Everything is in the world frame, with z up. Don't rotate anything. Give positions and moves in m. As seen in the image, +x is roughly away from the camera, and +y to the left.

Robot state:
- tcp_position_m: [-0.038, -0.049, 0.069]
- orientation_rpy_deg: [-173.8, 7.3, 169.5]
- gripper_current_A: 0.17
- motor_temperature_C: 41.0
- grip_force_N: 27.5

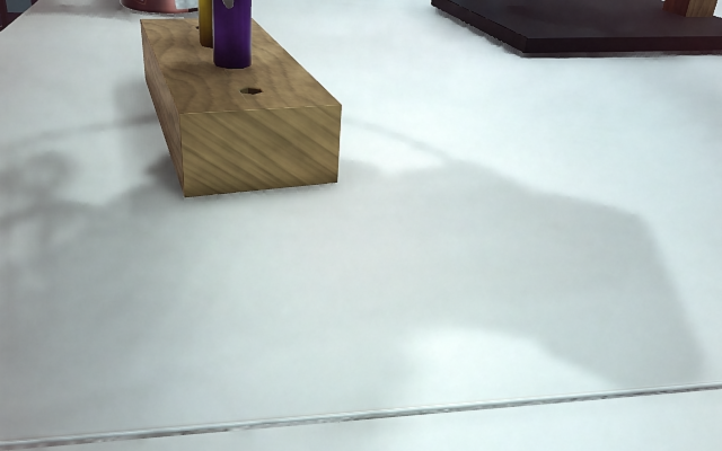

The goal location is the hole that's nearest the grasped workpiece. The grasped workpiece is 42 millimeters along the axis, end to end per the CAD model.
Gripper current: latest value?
0.17 A

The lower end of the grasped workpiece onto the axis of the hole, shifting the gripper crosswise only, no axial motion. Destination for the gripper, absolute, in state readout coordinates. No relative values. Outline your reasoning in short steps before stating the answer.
Now at [-0.038, -0.049, 0.069]
Move by [-0.004, -0.006, 0.000]
x: -0.038 - 0.004 = -0.042
y: -0.049 - 0.006 = -0.055
z: 0.069 + 0.000 = 0.069
So: [-0.042, -0.055, 0.069]

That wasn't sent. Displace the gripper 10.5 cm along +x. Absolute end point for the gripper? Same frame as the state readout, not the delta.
[0.067, -0.049, 0.069]
